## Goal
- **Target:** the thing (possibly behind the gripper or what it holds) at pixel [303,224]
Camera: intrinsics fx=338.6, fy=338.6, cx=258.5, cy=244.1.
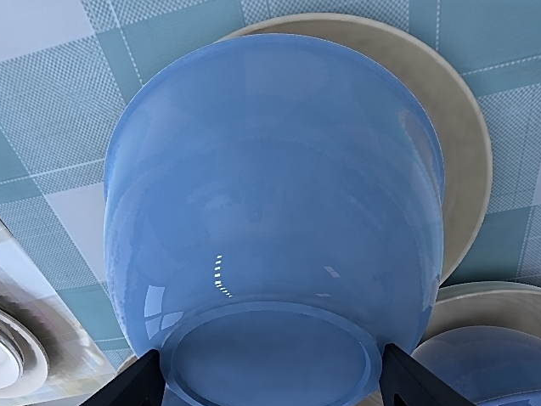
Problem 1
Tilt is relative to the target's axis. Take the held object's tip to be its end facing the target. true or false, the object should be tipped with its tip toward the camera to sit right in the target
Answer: false

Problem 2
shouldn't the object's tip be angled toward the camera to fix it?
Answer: no

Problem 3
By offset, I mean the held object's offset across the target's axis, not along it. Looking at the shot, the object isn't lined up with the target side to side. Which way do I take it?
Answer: Right

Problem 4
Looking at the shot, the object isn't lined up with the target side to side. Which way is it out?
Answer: Left

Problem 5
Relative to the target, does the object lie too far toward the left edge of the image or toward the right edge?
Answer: It lies too far toward the left edge.

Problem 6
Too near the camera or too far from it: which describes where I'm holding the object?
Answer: Too near the camera.
